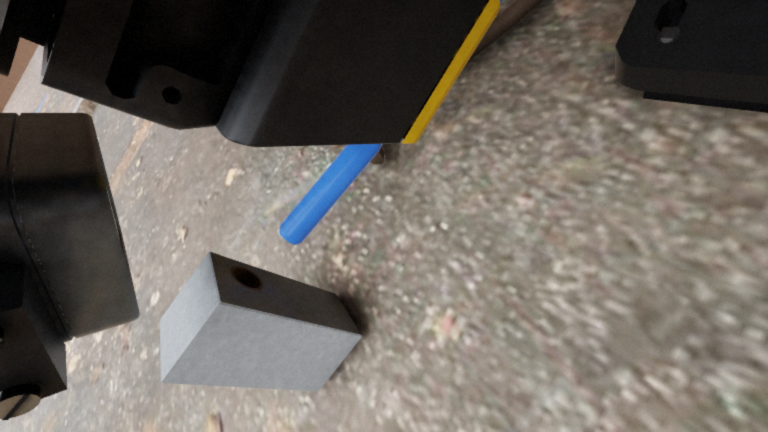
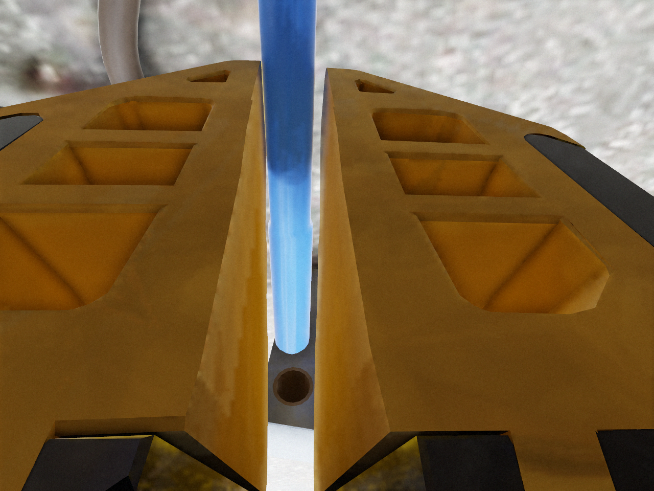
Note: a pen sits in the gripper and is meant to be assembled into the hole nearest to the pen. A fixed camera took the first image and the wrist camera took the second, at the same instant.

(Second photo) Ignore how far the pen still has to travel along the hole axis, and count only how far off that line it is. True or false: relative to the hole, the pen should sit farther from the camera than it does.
False
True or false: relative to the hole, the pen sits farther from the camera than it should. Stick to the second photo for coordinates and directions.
True
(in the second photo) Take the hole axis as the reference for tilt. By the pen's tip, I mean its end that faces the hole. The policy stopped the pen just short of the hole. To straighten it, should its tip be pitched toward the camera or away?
Its tip should be pitched away from the camera.
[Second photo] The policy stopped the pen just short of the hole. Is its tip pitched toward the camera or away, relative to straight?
Its tip is pitched toward the camera.
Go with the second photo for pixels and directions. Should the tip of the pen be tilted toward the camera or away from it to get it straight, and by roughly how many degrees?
Away from the camera, 4°
